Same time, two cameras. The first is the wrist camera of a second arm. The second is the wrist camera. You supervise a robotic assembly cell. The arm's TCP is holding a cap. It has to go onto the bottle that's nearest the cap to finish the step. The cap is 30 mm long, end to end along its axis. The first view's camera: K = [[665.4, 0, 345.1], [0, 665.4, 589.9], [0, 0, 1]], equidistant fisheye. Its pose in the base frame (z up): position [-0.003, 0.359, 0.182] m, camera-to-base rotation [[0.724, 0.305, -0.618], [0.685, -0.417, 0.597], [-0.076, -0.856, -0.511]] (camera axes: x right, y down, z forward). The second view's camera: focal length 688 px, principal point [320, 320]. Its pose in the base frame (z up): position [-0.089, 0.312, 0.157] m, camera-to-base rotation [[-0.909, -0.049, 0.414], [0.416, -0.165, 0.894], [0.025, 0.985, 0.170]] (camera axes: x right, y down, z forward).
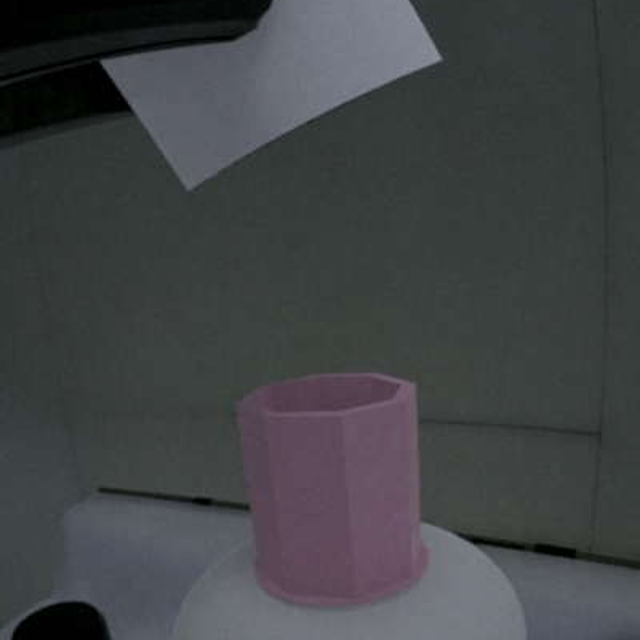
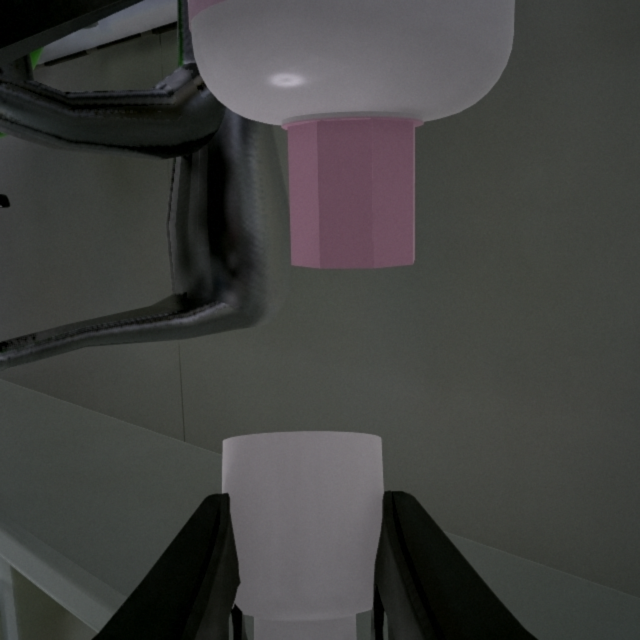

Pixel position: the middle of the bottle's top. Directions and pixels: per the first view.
[325, 391]
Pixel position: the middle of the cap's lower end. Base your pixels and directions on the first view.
[312, 120]
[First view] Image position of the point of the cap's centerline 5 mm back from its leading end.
[282, 71]
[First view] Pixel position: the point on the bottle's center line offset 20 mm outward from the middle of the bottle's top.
[308, 196]
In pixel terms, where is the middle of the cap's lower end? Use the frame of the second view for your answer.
[302, 440]
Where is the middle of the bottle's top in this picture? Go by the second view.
[354, 262]
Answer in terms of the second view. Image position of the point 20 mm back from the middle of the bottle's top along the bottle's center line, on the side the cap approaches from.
[356, 395]
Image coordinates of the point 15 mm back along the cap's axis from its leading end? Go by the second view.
[303, 546]
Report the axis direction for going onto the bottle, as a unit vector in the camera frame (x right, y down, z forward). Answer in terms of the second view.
[-0.02, -0.99, -0.17]
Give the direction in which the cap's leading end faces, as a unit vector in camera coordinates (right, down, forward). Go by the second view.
[-0.02, -0.96, 0.28]
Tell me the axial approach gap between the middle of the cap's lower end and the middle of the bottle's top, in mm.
26.3
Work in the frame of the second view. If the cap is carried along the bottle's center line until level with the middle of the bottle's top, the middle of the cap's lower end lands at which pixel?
[297, 265]
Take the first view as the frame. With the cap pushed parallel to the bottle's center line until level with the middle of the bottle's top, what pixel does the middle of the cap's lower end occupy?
[337, 412]
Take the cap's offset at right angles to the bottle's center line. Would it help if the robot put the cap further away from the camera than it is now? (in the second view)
Yes
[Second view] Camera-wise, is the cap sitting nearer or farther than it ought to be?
nearer
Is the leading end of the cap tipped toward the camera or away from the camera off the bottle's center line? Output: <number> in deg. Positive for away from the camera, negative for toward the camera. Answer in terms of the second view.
26
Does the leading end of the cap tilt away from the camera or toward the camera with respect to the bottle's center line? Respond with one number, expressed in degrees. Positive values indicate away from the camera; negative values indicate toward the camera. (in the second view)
26
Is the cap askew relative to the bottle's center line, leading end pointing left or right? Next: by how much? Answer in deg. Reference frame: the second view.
0 deg
